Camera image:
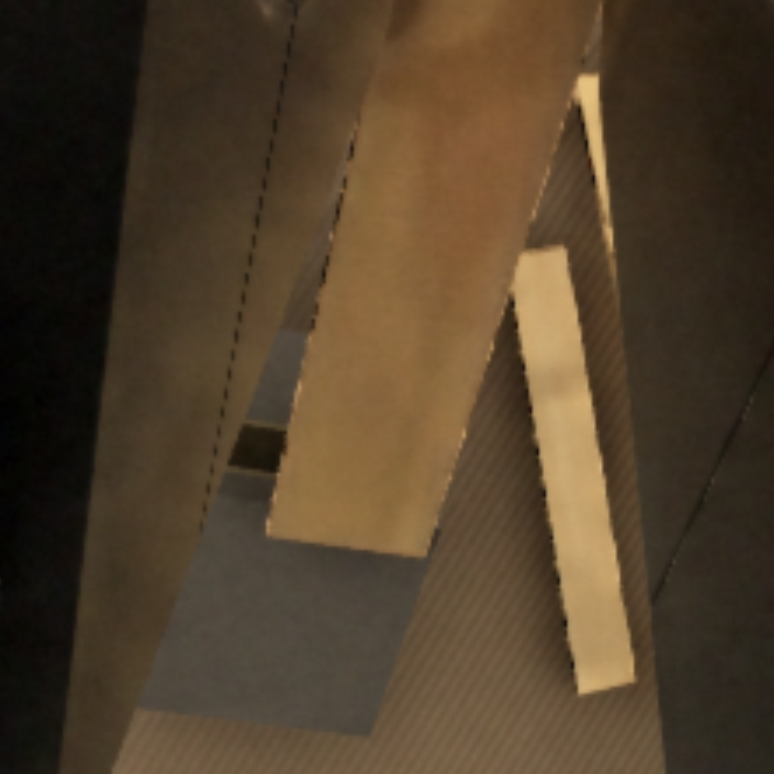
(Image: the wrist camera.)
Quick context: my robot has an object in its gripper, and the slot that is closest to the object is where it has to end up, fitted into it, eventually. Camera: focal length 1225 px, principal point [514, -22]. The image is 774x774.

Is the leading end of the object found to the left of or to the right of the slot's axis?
right

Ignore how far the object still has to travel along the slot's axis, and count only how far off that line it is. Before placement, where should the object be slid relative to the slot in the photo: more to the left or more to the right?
It should be slid more to the left.

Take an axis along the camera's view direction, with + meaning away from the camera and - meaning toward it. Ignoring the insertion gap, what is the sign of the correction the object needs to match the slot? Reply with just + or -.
+

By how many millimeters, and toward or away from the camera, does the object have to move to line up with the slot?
12.2 mm away from the camera.

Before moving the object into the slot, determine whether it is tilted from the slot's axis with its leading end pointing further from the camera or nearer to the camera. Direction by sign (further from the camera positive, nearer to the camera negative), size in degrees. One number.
-0.7

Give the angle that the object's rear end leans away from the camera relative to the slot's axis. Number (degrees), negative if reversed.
0.7

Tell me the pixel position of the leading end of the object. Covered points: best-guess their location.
[347, 538]

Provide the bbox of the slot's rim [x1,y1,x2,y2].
[192, 417, 380, 488]

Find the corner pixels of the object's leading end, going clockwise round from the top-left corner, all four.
[268, 517], [426, 539], [425, 558], [265, 536]

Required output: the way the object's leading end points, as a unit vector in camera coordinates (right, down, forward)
[-0.24, 0.85, 0.46]

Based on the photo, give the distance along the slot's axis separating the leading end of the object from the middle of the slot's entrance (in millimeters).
3.1 mm
